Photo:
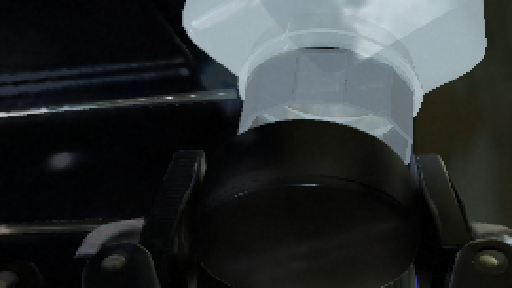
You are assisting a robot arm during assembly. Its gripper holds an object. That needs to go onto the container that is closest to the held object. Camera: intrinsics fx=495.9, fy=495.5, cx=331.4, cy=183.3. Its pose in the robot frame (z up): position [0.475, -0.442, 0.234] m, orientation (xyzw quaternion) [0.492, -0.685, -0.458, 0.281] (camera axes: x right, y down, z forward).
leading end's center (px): x=308, y=192
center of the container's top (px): x=325, y=150
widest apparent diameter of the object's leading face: 209 px
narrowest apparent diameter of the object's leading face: 128 px
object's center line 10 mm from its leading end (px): x=308, y=224
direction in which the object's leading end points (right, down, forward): [-0.01, -0.79, 0.62]
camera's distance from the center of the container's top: 14.1 cm
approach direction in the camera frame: [0.07, -0.90, 0.42]
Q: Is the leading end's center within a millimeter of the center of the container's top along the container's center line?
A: no
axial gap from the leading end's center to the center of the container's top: 14.8 mm
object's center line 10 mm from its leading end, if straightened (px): x=305, y=227
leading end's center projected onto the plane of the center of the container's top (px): x=313, y=144
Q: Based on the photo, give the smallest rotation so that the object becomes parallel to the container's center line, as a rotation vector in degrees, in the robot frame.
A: [-9, -11, 0]
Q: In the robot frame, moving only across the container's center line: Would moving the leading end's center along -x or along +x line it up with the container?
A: -x
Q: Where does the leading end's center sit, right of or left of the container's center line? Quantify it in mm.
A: 3.6 mm left
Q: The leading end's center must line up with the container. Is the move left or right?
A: right
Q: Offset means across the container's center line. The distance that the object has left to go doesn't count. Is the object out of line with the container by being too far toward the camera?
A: Yes
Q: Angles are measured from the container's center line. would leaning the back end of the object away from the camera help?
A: yes
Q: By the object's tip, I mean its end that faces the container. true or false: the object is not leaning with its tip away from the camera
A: false
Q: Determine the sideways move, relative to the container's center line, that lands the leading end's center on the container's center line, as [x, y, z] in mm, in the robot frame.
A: [-4.0, -2.1, 0.0]
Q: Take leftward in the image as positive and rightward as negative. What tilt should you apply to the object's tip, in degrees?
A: -4°
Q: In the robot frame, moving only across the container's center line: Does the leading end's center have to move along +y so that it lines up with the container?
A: no
